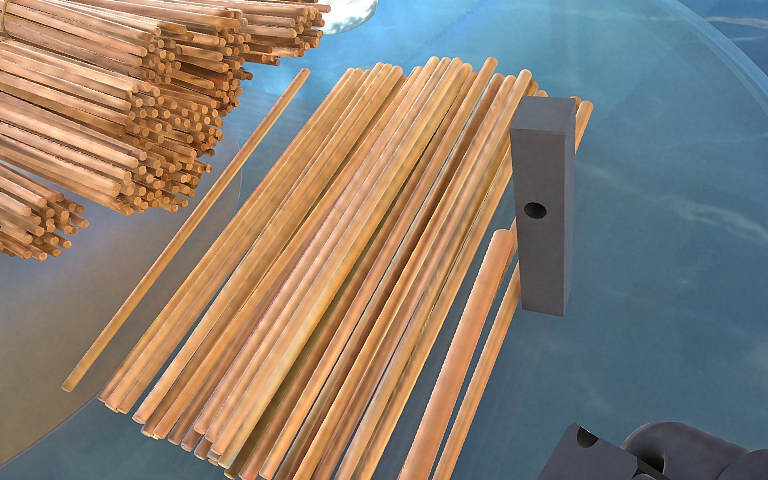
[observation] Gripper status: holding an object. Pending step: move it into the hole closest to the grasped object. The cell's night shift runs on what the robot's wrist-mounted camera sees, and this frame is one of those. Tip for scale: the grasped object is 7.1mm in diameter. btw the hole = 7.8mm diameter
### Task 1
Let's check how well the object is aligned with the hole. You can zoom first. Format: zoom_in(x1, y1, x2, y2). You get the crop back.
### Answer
zoom_in(470, 160, 600, 290)
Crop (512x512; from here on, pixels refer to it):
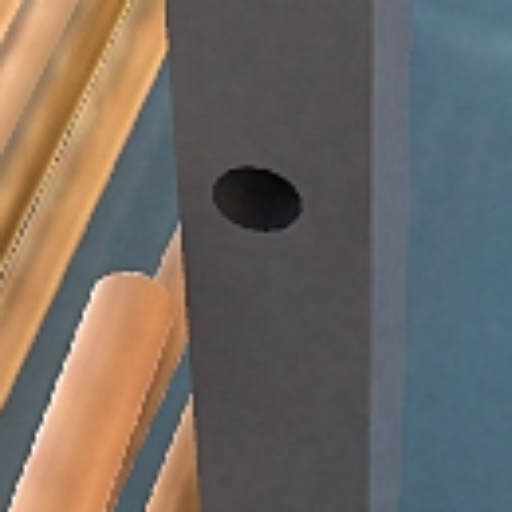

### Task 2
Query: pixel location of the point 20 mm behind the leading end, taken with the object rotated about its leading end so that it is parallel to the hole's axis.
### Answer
(72, 475)

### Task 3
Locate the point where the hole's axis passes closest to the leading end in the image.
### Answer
(221, 309)

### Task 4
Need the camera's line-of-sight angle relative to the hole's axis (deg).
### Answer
46°

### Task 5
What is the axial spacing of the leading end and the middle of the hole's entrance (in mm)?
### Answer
13.4 mm

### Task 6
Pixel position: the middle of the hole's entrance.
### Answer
(256, 199)

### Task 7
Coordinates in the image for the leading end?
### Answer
(135, 298)

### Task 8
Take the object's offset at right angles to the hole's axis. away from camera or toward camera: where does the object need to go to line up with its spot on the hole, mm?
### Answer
toward camera, 2.1 mm

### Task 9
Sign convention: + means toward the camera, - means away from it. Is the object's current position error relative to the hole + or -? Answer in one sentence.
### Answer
The error is -.

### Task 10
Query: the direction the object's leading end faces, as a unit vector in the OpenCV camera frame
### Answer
[0.38, -0.71, 0.59]

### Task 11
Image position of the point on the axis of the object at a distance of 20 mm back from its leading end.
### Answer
(69, 473)

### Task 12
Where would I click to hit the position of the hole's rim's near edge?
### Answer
(267, 169)

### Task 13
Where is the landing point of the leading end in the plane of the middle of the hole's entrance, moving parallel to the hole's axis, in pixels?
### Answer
(173, 190)
